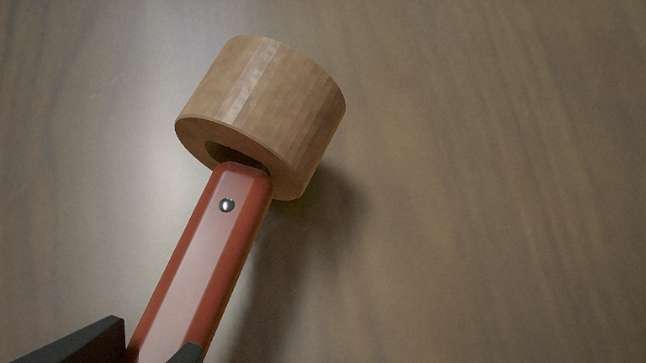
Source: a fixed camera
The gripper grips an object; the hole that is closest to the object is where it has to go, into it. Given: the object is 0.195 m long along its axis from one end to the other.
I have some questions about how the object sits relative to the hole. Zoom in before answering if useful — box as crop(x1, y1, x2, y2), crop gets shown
crop(80, 3, 440, 363)
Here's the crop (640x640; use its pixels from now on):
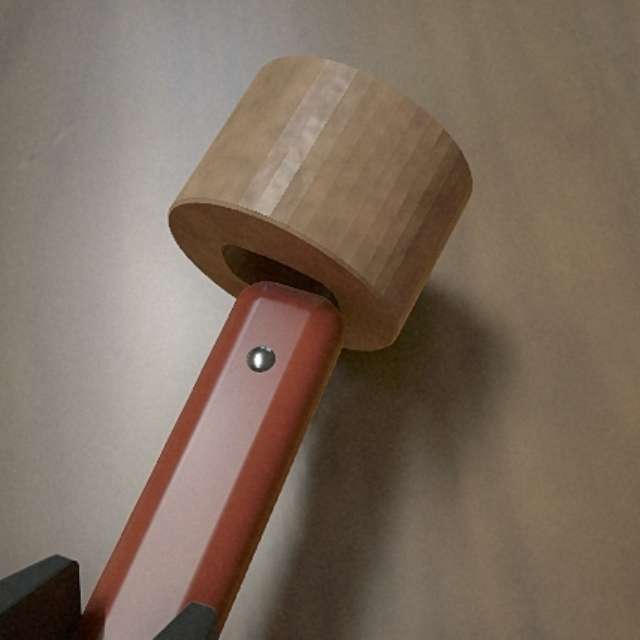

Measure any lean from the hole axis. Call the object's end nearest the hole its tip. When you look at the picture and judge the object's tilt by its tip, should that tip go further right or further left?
The tip should go further right.

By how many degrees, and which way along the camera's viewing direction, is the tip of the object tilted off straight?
6° away from the camera

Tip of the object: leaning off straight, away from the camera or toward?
Away

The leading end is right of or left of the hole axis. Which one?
right

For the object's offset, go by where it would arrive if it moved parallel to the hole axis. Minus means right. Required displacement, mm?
4.0 mm

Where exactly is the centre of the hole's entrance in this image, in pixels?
(280, 281)

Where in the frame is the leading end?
(301, 298)

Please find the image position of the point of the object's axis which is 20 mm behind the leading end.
(249, 411)

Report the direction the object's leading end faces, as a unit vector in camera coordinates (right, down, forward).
[0.32, -0.83, 0.46]

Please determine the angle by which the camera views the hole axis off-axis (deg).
70°

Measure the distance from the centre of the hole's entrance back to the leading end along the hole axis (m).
0.0013 m

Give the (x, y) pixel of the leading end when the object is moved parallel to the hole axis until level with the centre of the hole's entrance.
(305, 291)
